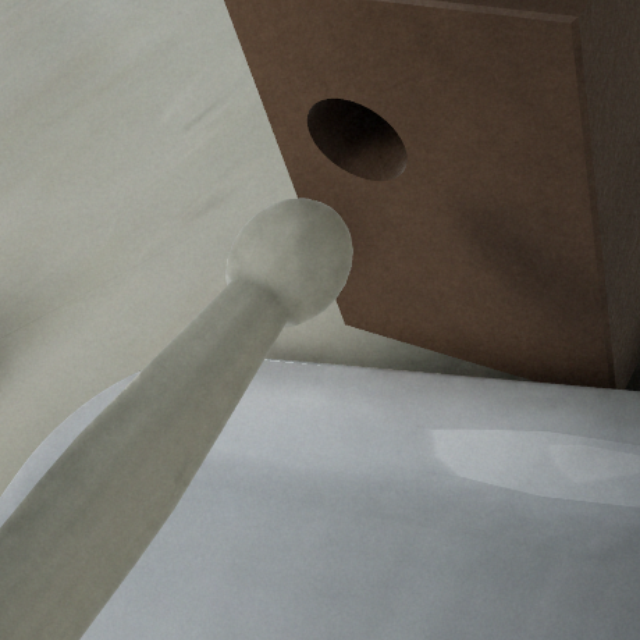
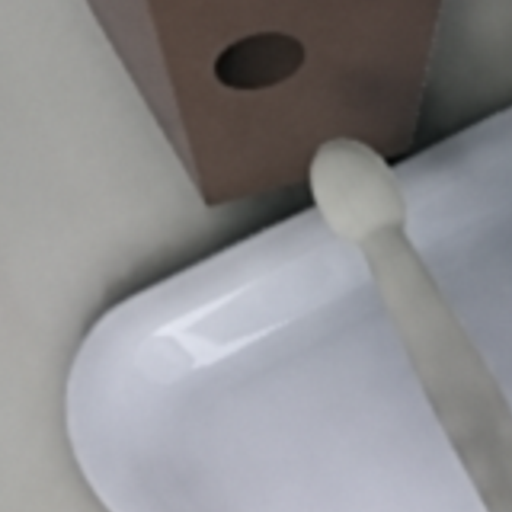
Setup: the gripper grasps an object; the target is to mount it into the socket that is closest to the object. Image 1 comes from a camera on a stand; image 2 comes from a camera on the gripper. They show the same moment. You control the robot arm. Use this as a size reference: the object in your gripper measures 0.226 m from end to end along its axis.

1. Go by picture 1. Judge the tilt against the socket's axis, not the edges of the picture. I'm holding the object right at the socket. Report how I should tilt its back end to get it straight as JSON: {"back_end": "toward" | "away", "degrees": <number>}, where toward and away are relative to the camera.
{"back_end": "away", "degrees": 2}

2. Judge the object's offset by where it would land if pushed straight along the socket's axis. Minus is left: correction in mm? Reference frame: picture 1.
-2.5 mm

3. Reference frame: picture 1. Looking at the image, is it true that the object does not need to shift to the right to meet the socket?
Yes

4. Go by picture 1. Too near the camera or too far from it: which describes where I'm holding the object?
Too near the camera.

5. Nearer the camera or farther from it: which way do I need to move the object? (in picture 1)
Farther from it.

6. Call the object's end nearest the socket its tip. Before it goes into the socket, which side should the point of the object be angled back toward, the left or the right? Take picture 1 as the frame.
It should be angled back toward the left.

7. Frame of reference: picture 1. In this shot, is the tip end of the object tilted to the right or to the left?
It's tilted to the right.

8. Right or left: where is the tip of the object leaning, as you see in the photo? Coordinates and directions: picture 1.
right
